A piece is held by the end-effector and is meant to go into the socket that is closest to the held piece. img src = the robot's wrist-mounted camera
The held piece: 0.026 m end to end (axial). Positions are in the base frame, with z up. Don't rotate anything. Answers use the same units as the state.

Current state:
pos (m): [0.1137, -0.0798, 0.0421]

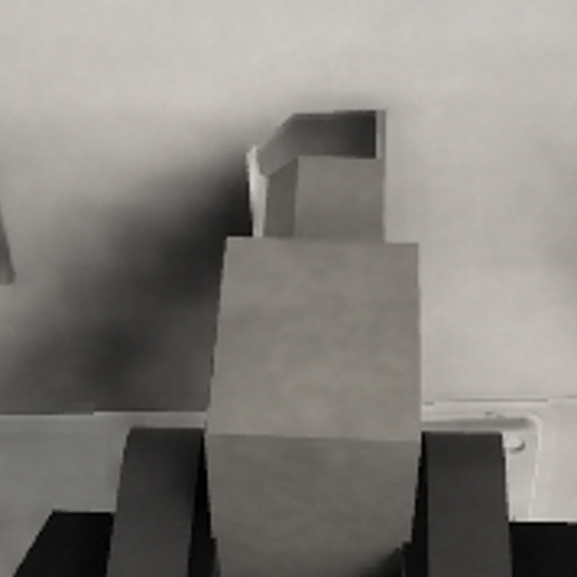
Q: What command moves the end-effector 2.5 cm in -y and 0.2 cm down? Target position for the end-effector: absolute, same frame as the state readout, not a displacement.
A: [0.1137, -0.1048, 0.0401]

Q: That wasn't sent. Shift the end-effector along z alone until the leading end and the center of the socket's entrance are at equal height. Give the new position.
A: [0.1137, -0.0798, 0.0363]
